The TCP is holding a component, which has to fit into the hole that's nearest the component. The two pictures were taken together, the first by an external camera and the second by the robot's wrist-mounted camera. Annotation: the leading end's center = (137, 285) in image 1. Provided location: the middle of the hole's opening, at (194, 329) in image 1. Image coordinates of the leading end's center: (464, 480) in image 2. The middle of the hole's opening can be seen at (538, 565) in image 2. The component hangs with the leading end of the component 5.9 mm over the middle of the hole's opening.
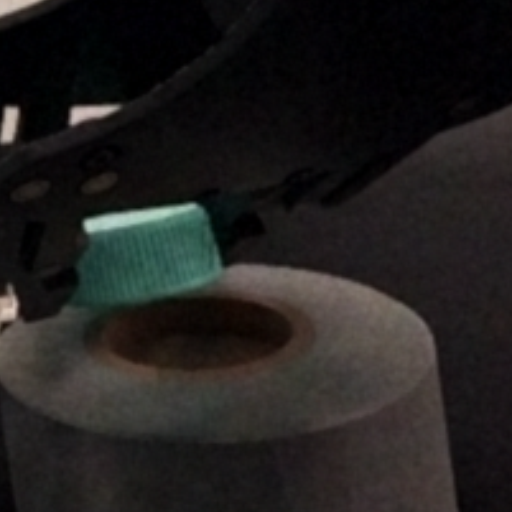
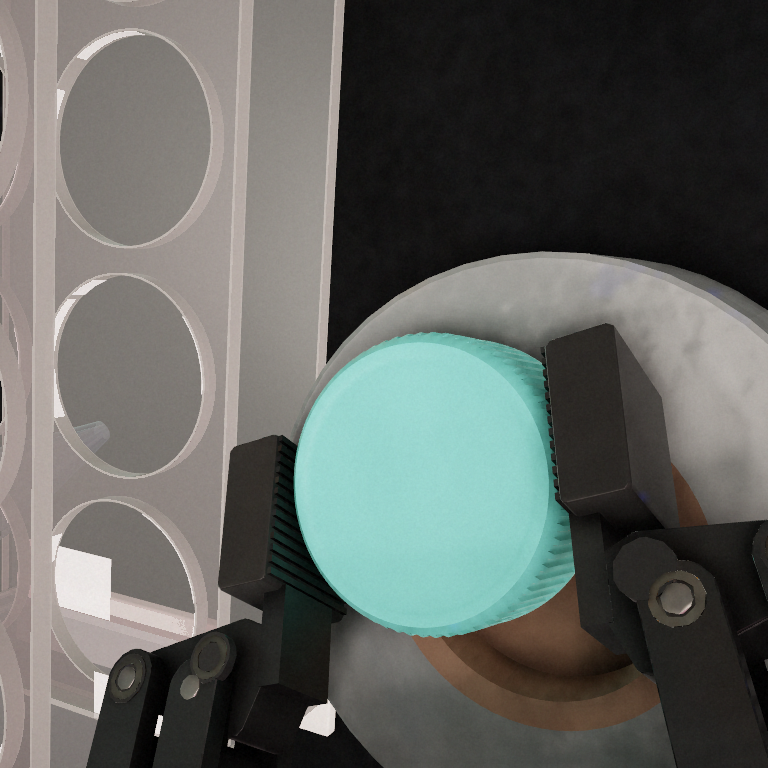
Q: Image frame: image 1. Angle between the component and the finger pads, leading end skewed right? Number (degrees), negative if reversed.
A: 1

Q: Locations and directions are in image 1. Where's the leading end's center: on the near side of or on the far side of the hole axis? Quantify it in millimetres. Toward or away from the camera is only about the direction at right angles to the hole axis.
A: 9.8 mm to the far side

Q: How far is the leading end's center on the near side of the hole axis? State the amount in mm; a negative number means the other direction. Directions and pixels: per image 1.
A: -9.8

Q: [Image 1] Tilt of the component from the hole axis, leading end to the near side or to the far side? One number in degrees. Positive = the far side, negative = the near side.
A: -9

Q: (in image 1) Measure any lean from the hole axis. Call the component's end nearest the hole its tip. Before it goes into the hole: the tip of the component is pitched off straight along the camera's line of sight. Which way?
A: Toward the lens
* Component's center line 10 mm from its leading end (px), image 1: (126, 237)
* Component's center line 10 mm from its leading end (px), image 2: (428, 482)
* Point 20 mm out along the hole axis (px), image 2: (484, 618)
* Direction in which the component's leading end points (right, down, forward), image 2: [0.48, 0.07, 0.87]
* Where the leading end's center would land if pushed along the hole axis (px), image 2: (480, 471)
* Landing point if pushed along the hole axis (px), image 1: (141, 313)

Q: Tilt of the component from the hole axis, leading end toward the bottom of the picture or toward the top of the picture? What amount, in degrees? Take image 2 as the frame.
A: 10 degrees down

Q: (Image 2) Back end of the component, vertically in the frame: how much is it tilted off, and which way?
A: 10°, up

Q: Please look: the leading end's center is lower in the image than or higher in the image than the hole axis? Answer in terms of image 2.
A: Higher

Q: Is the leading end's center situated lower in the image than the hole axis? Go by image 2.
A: No
